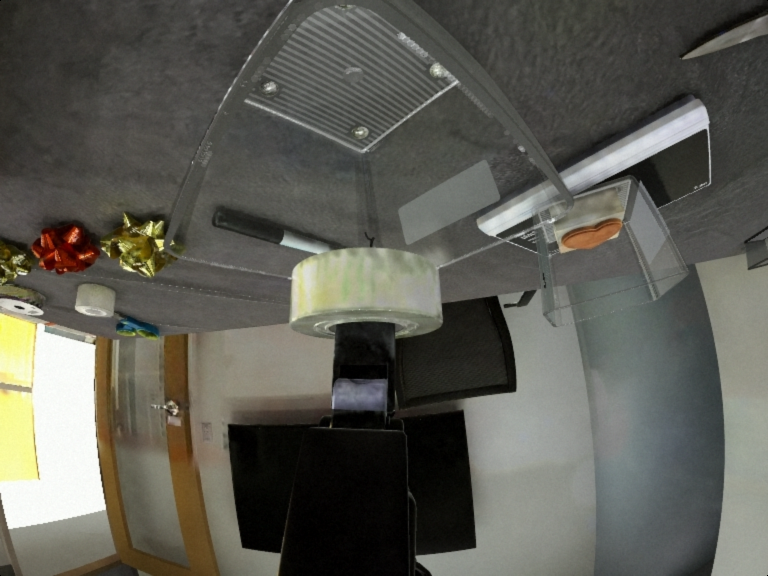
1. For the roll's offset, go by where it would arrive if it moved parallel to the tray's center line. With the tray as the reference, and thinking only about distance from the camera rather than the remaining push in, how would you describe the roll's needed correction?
Closer to the camera

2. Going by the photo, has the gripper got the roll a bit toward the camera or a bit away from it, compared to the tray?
A bit away from the camera, 30.1 mm.

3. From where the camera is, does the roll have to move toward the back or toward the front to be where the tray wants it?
front

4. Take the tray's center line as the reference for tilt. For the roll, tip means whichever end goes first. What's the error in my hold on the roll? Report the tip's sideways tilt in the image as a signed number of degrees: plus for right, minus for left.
4°

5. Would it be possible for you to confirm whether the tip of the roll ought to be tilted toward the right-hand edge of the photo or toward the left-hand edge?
It ought to be tilted toward the left-hand edge.

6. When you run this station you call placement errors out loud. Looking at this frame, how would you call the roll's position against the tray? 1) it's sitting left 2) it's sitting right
1

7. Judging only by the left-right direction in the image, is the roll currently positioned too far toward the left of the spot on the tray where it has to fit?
Yes

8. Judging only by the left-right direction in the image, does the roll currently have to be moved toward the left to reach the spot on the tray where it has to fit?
No
